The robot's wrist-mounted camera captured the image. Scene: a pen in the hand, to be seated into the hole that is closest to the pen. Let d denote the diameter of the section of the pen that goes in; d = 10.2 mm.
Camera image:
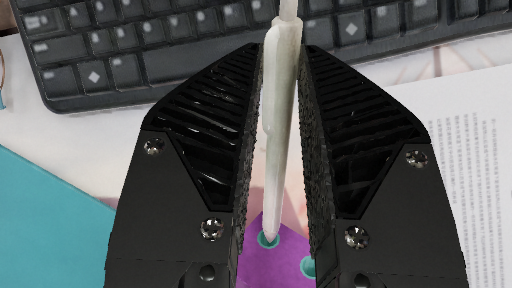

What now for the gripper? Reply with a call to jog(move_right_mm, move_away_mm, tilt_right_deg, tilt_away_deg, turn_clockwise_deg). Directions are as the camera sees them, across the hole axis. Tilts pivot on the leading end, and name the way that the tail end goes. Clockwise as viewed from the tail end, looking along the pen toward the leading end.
jog(-1.0, 4.1, -1, -1, 0)
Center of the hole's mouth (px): [268, 238]
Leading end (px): [269, 241]
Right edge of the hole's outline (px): [277, 238]
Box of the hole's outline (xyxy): [259, 230, 277, 246]
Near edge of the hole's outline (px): [268, 246]
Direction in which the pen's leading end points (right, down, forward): [-0.01, 0.75, 0.66]
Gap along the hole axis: 3.0 mm
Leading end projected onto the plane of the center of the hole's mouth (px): [269, 244]
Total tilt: 1 degree
